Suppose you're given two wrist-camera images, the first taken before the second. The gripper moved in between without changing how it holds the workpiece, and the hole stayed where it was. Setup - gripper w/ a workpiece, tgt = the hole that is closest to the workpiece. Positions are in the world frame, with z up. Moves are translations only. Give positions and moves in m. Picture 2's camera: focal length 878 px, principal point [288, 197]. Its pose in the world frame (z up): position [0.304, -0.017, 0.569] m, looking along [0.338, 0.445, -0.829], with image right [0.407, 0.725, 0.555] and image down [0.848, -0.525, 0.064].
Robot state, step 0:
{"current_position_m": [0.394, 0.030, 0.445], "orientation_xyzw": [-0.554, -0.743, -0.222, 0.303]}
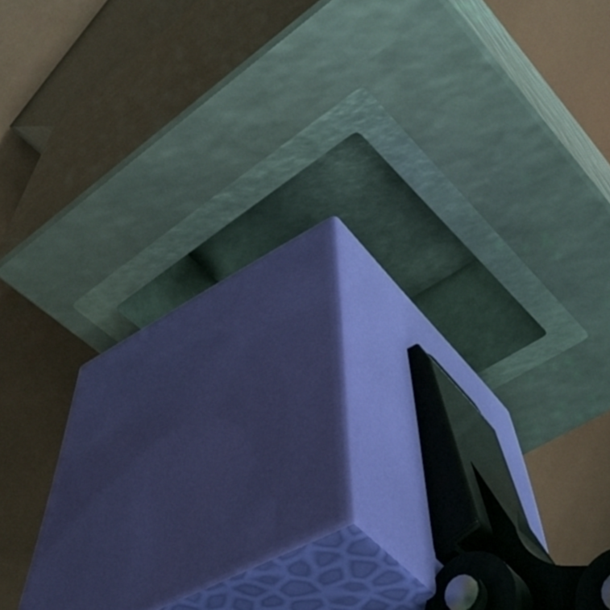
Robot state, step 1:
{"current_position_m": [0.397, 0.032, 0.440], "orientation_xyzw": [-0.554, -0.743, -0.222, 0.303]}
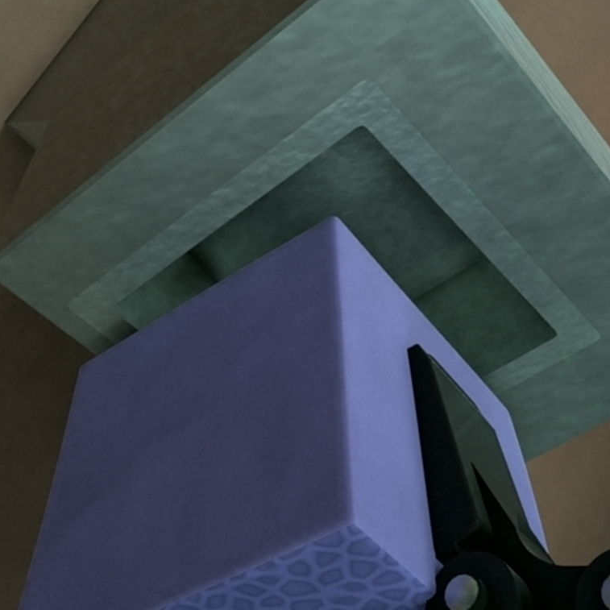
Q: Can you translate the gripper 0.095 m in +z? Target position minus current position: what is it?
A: [0.000, 0.000, 0.095]
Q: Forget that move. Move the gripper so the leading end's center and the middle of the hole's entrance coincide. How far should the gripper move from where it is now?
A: [-0.008, 0.012, 0.003]
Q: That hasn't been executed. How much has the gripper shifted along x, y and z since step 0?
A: [0.003, 0.002, -0.005]
